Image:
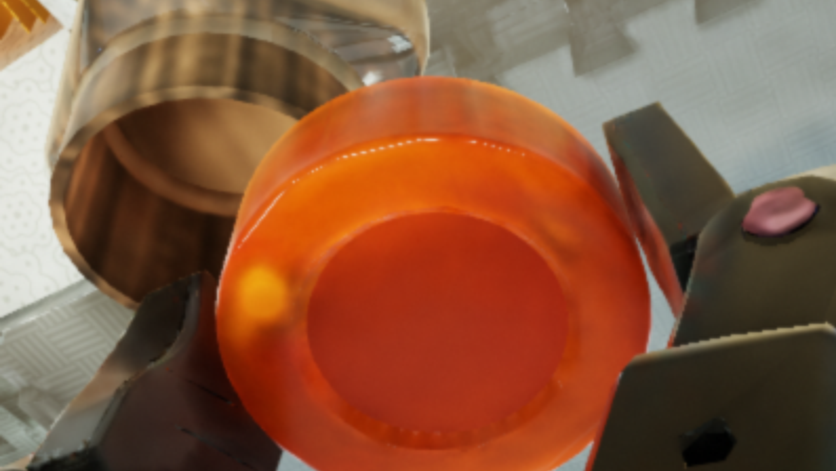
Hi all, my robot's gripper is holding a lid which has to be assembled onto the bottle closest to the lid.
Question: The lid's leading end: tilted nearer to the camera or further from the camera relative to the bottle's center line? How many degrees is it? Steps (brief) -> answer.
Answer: Leading end at [437, 263]
10 mm back along its center line: [437, 308]
If it were straight, that would be at [443, 326]
The difference has a component of 15.9 px nearer to the camera
At about 6.83 px/mm, that's 15.9 / 6.83 = 2.3 mm
Its tail end leans asin(2.3 / 10) = 13° that way, so its leading end points further from the camera
So: 13° further
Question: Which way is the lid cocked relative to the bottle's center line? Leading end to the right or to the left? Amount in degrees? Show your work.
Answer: Leading end at [437, 263]
10 mm back along its center line: [437, 308]
If it were straight, that would be at [443, 326]
The difference has a component of 7.7 px to the left
At about 9.51 px/mm, that's 7.7 / 9.51 = 0.8 mm
Its tail end leans asin(0.8 / 10) = 5° that way, so its leading end points to the right
So: 5° right
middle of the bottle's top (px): [220, 221]
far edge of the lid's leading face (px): [423, 424]
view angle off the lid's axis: 28°
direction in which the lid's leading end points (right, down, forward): [-0.09, -0.45, 0.89]
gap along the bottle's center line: 10.1 mm
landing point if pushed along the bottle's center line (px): [431, 207]
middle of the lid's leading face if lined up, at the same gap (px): [212, 280]
